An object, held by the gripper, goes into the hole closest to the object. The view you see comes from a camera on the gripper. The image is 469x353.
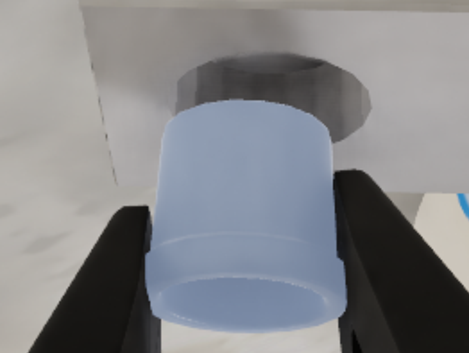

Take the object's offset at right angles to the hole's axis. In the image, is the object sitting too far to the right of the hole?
No
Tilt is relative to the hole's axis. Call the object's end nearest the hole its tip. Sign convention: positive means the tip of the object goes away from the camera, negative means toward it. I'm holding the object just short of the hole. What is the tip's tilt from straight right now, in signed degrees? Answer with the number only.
-4
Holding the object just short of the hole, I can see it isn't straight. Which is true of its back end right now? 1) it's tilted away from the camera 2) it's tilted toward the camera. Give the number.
1
